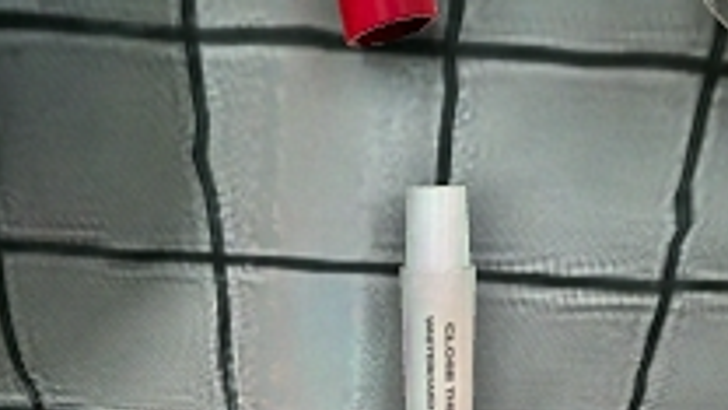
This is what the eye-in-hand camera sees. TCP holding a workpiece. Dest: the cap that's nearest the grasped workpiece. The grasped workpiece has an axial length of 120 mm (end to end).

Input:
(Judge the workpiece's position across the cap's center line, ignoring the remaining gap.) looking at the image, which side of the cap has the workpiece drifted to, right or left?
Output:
right

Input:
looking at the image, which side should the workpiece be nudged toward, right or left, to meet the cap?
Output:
left

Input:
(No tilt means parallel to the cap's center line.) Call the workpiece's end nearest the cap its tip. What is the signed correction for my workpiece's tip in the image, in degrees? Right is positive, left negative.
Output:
-12°
